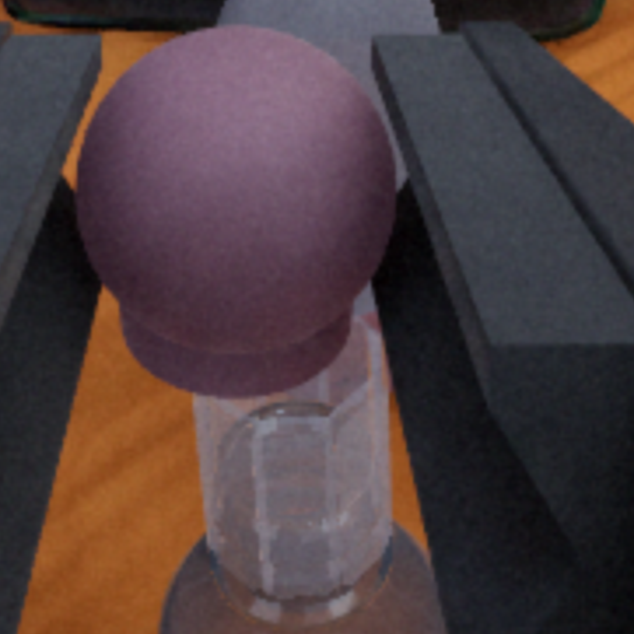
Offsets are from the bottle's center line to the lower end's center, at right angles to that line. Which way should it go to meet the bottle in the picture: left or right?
Right
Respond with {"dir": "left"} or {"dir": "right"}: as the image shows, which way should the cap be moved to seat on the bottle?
{"dir": "right"}
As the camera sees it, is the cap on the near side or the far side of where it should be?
the near side
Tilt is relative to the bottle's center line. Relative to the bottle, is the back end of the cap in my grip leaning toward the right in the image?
Yes
